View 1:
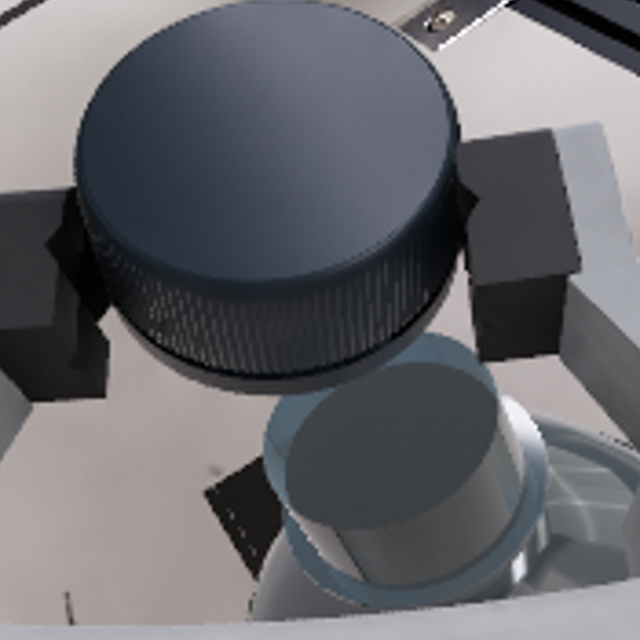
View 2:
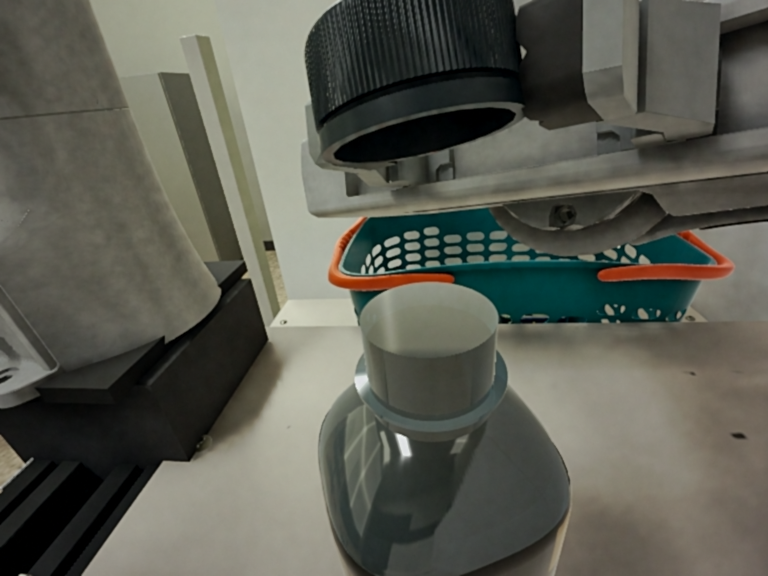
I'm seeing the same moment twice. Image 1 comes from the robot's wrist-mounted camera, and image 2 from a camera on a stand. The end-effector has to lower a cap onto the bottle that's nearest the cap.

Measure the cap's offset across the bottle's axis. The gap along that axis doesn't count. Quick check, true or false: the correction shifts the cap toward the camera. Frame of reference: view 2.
True
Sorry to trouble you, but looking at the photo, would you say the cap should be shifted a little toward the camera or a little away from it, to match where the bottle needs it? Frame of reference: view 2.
toward
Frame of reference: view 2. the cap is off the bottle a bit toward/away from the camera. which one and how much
away, 1.8 mm
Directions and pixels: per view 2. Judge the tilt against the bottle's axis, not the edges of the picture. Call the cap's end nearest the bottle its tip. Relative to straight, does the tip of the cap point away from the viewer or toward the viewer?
toward
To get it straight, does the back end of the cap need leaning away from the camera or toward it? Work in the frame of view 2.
Toward the camera
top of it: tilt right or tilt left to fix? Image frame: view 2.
right
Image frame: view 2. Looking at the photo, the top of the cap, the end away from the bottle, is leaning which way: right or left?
left
